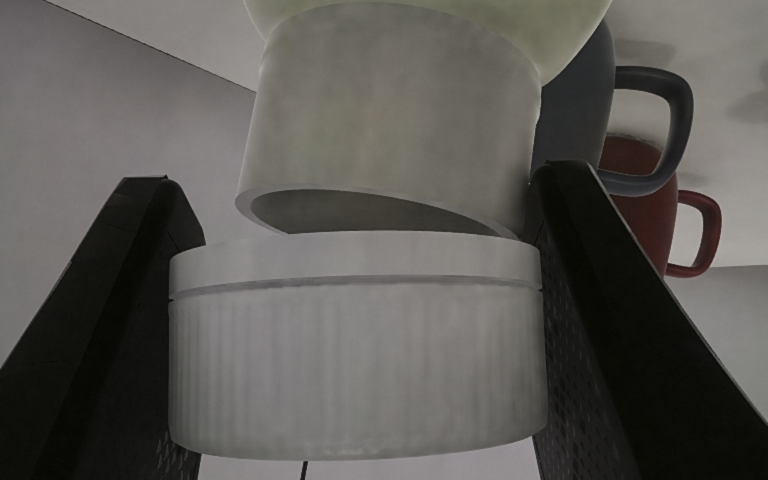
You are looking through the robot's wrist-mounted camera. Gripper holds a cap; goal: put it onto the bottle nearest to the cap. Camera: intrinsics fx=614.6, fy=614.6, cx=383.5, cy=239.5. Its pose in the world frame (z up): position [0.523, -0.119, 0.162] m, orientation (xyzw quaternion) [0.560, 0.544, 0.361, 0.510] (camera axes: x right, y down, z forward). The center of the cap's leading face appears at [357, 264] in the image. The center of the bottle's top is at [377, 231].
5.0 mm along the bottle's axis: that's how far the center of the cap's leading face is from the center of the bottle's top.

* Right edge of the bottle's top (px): [517, 254]
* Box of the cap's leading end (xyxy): [170, 230, 539, 284]
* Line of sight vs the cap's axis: 82 deg
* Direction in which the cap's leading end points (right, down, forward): [-0.03, -0.98, 0.18]
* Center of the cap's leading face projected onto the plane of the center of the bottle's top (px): [364, 221]

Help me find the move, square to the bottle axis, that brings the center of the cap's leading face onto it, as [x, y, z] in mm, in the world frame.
[4.1, 0.8, 0.0]

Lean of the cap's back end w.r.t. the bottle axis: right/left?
Right

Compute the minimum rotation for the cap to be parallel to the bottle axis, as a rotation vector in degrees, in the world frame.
[10, -4, 0]

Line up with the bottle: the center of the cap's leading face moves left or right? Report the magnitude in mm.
1.6 mm right

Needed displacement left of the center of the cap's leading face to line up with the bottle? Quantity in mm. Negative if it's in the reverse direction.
-1.6

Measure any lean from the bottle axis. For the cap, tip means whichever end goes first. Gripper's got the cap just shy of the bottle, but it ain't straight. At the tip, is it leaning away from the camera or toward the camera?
Toward

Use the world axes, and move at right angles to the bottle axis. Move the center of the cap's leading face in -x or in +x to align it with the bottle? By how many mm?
4.1 mm +x

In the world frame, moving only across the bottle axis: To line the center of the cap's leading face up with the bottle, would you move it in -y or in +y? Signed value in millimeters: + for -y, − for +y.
-0.8

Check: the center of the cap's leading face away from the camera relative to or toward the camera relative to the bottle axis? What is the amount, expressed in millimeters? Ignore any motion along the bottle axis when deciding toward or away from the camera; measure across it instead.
3.9 mm toward
